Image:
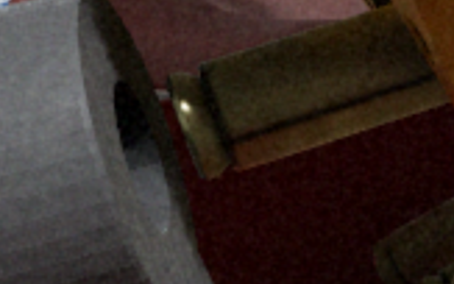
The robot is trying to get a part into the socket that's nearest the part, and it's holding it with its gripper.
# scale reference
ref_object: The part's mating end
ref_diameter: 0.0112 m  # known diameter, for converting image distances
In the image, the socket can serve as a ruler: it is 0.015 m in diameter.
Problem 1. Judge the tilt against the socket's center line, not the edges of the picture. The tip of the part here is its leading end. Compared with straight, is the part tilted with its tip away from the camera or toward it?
It's tilted with its tip toward the camera.
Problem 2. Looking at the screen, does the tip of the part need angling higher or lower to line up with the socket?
Higher
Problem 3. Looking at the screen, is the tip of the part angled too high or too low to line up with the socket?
Too low
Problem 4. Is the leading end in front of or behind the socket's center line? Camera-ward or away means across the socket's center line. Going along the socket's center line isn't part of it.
Behind
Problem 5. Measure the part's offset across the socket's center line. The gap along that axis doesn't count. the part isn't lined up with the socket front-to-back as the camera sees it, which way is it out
back, away from the camera
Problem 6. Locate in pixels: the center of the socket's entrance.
(142, 155)
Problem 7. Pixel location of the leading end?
(182, 129)
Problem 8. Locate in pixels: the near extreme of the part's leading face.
(182, 128)
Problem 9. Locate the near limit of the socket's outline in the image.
(125, 160)
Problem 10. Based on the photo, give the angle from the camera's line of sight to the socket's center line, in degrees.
78
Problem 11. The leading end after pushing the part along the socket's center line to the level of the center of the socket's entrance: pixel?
(147, 138)
